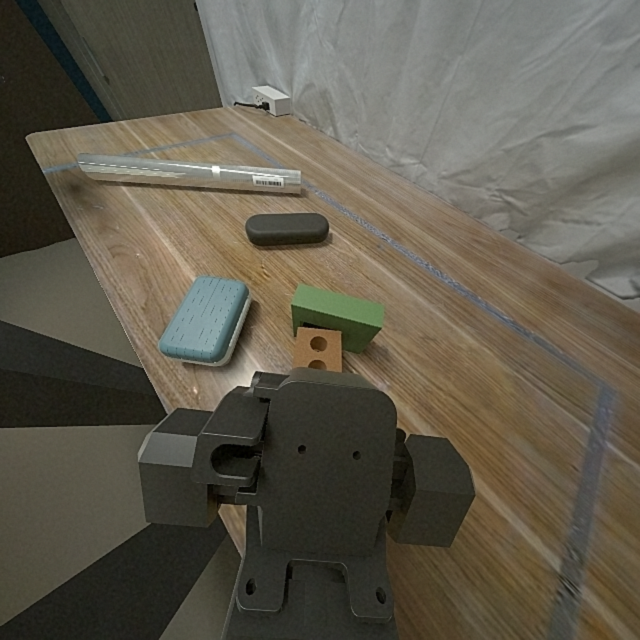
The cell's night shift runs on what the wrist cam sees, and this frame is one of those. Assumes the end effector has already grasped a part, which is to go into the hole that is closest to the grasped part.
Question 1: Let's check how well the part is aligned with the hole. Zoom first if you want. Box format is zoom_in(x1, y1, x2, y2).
zoom_in(270, 290, 370, 390)
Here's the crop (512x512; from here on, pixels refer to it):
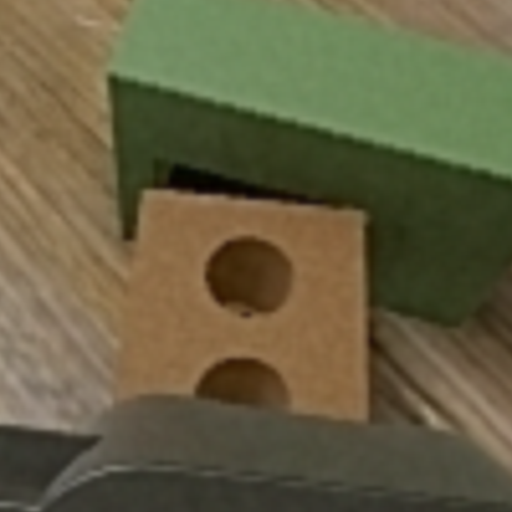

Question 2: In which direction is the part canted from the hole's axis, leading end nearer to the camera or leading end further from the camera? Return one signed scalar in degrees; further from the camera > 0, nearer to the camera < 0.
7

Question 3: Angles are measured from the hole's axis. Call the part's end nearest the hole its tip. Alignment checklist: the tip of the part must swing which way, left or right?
right

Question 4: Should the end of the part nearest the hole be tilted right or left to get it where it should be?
right

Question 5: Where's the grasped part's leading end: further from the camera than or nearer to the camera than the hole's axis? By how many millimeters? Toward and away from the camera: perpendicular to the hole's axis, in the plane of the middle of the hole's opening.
Hard to tell from this view: probably between 14 mm nearer and 0 mm. I'd look again from closer, or from another side.
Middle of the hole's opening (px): (254, 217)
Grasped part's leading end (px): (247, 235)
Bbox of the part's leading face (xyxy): [141, 187, 365, 278]
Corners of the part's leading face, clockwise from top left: (142, 187), (365, 209), (339, 278), (141, 259)
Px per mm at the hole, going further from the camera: 1.7
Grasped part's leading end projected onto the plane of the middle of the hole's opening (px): (255, 206)
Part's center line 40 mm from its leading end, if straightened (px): (204, 392)
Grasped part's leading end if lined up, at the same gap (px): (247, 245)
